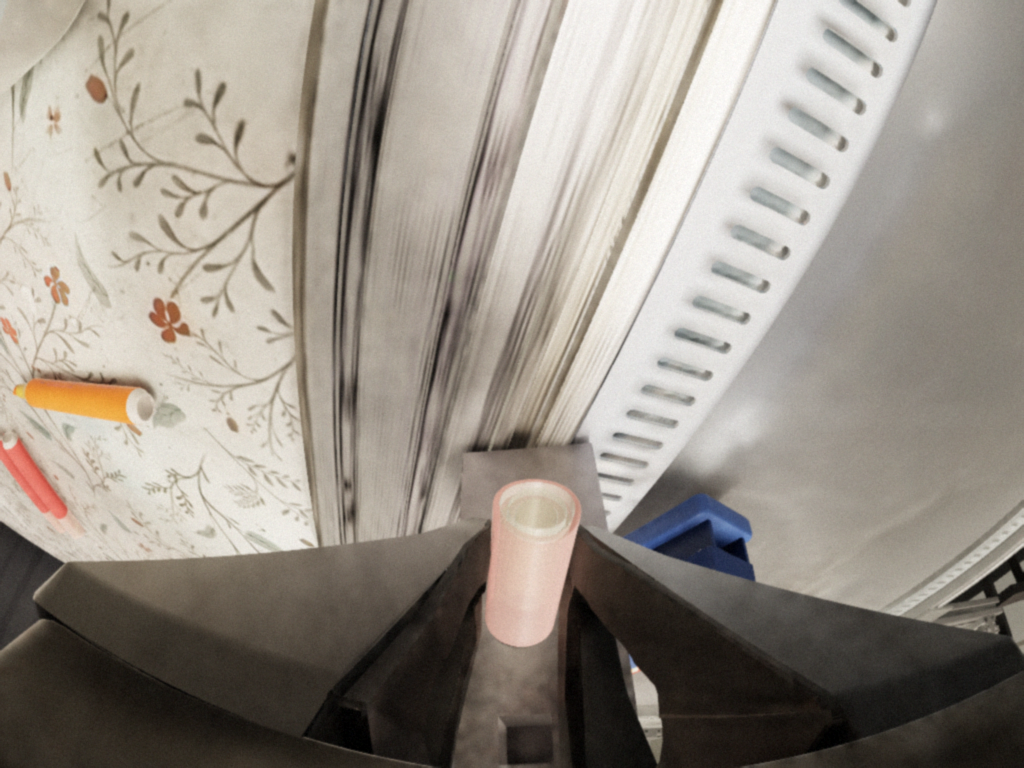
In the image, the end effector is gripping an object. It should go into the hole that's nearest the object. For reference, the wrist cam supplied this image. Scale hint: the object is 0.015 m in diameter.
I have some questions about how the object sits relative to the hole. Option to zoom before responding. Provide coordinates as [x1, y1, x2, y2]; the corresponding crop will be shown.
[390, 430, 670, 710]
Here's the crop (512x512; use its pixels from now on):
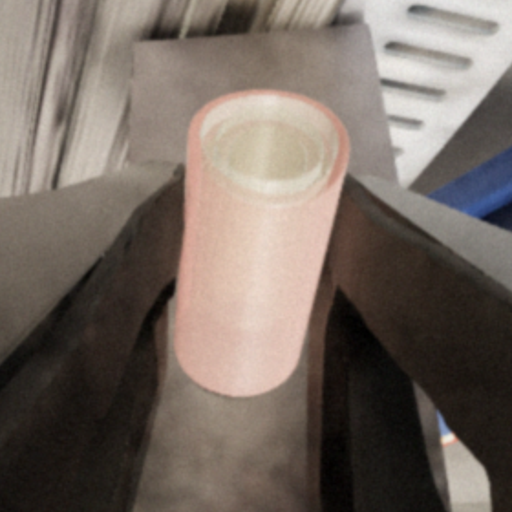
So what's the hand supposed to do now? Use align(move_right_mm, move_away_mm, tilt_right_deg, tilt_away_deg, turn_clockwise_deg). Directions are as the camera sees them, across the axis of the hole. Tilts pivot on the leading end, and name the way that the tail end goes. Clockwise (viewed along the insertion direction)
align(0.1, 6.5, -10, -9, 0)
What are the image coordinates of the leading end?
[237, 343]
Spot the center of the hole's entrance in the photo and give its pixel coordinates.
[237, 339]
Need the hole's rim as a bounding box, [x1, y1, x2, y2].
[175, 285, 299, 396]
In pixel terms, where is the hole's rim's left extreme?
[176, 349]
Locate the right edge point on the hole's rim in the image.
[298, 327]
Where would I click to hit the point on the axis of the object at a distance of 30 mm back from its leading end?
[264, 178]
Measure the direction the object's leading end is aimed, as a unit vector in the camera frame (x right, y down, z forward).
[-0.07, 0.86, 0.50]
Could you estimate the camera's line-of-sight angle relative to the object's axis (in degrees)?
32 degrees
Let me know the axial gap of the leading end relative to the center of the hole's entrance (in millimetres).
15.8 mm
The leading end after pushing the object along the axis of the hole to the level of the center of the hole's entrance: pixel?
[245, 382]
